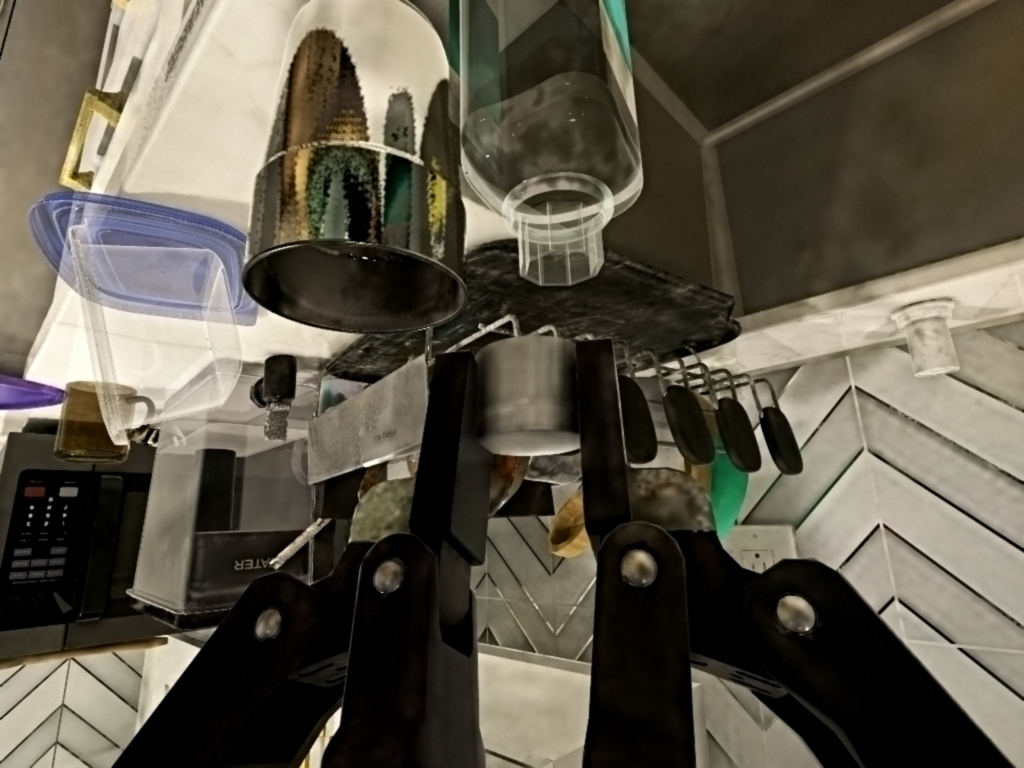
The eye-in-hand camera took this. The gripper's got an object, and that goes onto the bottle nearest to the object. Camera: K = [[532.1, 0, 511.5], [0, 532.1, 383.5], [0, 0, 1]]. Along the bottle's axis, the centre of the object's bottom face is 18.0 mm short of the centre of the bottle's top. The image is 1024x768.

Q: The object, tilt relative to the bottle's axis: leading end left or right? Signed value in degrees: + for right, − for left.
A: -0.2

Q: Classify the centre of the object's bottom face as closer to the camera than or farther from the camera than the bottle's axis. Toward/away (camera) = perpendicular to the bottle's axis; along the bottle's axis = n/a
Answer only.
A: farther

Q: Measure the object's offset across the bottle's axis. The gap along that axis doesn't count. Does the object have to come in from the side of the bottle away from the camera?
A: Yes

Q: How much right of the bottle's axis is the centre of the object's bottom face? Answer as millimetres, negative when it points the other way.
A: -7.6

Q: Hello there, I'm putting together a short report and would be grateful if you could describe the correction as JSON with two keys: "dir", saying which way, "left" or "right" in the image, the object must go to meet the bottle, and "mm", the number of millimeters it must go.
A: {"dir": "right", "mm": 7.6}

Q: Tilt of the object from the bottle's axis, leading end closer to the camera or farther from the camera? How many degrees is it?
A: farther, 4.9 degrees

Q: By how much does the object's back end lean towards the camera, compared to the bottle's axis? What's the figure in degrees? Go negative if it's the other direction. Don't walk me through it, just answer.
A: +4.9

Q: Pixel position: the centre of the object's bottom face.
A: [529, 357]

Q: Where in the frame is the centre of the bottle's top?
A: [561, 269]

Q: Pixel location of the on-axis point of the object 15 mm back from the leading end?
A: [532, 426]

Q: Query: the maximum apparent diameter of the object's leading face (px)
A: 109 px

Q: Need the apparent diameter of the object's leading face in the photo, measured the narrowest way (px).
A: 42 px

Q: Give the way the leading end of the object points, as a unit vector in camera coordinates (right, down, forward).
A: [-0.03, -0.94, 0.34]

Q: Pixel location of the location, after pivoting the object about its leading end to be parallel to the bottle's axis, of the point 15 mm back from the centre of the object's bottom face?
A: [532, 427]

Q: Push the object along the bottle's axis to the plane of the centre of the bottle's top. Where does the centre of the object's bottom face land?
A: [526, 280]
